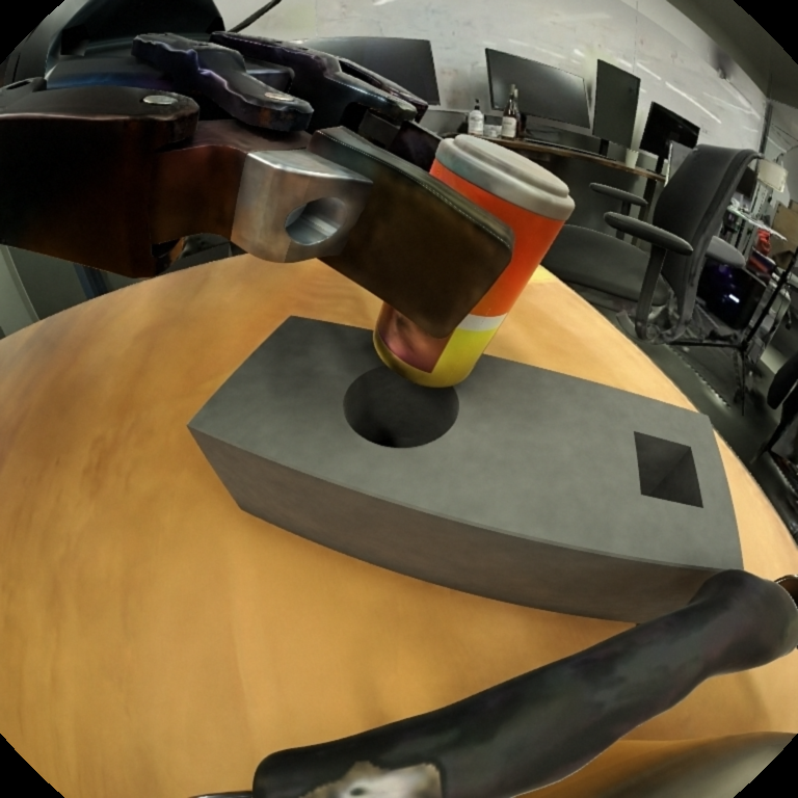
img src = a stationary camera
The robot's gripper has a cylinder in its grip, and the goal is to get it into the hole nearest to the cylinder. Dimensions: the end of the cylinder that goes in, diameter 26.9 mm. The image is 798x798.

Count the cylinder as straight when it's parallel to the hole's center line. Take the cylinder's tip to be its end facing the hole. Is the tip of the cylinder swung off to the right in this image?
No.
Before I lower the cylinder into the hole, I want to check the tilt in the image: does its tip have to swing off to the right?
Yes
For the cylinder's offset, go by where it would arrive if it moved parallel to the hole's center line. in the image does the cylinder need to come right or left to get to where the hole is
left
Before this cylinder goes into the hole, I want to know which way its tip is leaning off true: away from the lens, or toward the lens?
Away from the lens
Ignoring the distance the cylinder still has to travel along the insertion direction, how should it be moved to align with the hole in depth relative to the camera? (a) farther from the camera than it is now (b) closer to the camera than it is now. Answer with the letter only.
b
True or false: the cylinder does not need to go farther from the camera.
True
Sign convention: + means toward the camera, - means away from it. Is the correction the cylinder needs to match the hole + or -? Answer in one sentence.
The correction is +.
